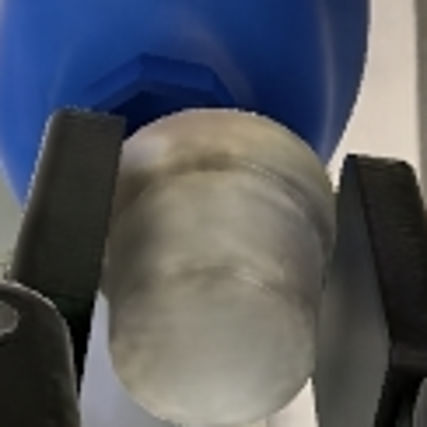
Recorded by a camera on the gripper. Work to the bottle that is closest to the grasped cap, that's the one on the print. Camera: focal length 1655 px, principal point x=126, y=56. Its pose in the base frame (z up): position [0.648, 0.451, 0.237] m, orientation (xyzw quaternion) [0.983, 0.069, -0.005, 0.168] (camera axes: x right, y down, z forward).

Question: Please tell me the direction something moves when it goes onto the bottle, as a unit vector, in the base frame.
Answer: [0.00, 0.00, -1.00]
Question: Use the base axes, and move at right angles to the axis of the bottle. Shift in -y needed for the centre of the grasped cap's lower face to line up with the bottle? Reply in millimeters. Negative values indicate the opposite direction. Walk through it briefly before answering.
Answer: Move right ≈ -5.9 mm, along [0.99, 0.15, 0.00]
Move away from the camera ≈ -3.3 mm, along [0.15, -0.99, 0.00]
y: -5.9 × 0.15 + -3.3 × -0.99 = 2.4 mm
Answer: -2.4
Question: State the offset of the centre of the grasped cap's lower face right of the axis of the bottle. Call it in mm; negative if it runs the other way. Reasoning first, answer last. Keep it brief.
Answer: Leading end at x=215, y=209, bottle at x=158, y=166
Gap along the axis ≈ 3.5 mm
Pushed straight on, it lands at x=215, y=195
Its miss has a component of 56.3 px right
Scale that way ≈ 9.52 px/mm
Offset = 56.3 / 9.52 = 5.9 mm
Answer: 5.9
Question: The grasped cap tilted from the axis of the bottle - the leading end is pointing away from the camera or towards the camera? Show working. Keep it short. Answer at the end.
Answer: Leading end at x=215, y=209
20 mm back along its center line: x=211, y=327
If it were straight, that would be at x=219, y=300
The difference has a component of 28.6 px away from the camera
At about 9.67 px/mm, that's 28.6 / 9.67 = 3.0 mm
Its tail end leans asin(3.0 / 20) = 9° that way, so its leading end points towards the camera
Answer: towards
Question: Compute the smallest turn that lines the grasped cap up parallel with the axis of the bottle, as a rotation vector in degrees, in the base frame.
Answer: [-9, 1, 0]
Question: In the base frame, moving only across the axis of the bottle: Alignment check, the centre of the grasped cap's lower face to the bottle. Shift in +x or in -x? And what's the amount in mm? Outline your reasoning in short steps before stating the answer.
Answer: Move right ≈ -5.9 mm, along [0.99, 0.15, 0.00]
Move away from the camera ≈ -3.3 mm, along [0.15, -0.99, 0.00]
x: -5.9 × 0.99 + -3.3 × 0.15 = -6.3 mm
Answer: 6.3 mm -x
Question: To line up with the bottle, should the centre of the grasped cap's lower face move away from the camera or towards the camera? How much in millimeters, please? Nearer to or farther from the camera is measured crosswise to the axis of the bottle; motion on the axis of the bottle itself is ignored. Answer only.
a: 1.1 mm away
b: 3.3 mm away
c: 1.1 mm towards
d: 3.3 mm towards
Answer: d
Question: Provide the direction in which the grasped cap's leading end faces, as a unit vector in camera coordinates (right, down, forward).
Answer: [0.07, -0.47, 0.88]
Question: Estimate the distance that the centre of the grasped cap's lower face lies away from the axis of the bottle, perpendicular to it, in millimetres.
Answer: 6.8
